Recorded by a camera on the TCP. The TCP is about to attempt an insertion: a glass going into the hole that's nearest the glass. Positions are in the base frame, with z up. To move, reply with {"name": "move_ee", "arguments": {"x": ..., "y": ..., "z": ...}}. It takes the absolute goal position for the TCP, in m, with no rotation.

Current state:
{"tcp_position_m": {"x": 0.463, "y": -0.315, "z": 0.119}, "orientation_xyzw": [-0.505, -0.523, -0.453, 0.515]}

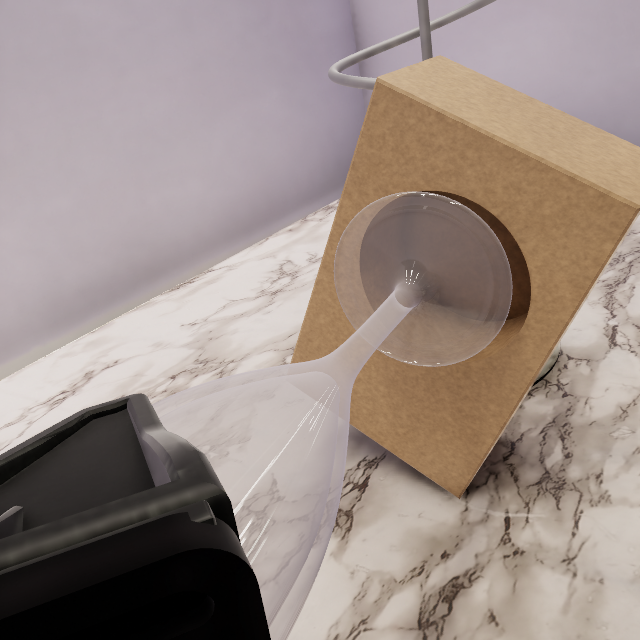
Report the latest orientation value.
[-0.505, -0.523, -0.453, 0.515]
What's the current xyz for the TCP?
{"x": 0.463, "y": -0.315, "z": 0.119}
